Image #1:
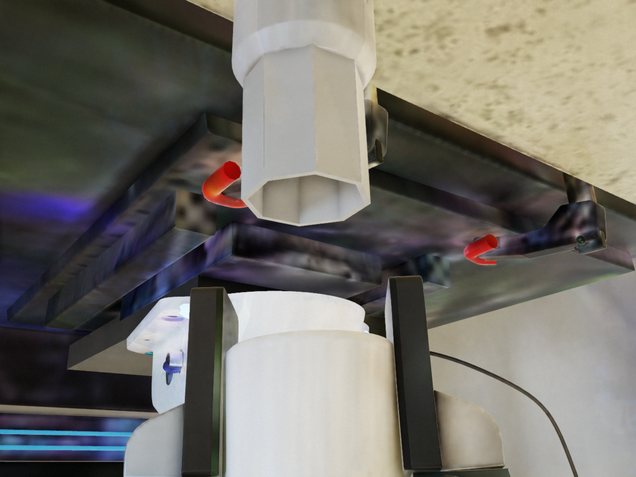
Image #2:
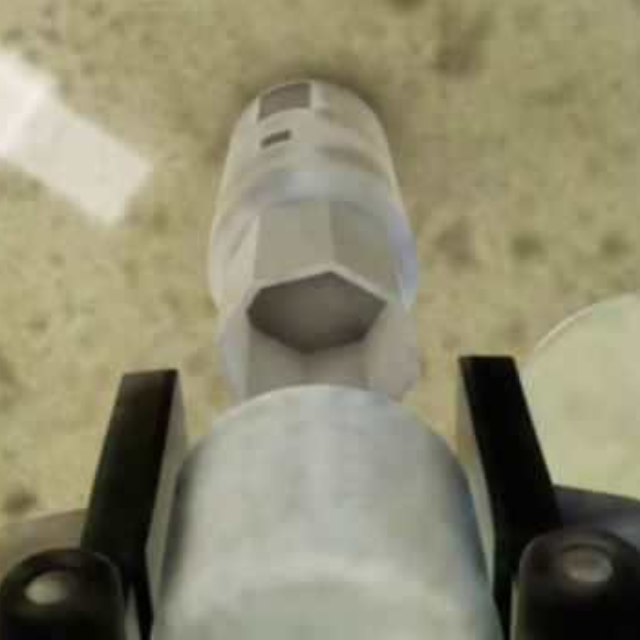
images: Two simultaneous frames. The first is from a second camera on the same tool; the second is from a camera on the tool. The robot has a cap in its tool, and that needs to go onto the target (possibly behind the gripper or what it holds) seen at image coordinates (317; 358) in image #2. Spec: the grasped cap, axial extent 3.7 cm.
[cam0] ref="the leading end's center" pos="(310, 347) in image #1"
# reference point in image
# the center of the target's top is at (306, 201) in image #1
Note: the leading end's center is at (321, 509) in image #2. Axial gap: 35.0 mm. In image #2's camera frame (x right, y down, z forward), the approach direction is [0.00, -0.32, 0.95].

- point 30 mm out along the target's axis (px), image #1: (309, 328)
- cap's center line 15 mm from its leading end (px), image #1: (313, 423)
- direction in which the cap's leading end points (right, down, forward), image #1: [-0.05, -0.92, 0.38]
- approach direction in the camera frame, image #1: [-0.03, -0.93, 0.37]
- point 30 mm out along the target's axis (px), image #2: (321, 458)
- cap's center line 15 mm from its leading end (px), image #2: (321, 583)
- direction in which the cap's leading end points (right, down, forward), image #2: [0.02, -0.34, 0.94]
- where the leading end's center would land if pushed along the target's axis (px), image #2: (317, 383)
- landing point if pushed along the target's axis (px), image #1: (307, 194)

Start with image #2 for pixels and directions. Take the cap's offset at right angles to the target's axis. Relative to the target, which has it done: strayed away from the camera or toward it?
away

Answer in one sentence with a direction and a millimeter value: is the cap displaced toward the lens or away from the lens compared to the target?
It is displaced 3.9 mm away from the lens.

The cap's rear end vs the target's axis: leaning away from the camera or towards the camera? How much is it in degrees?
1° away
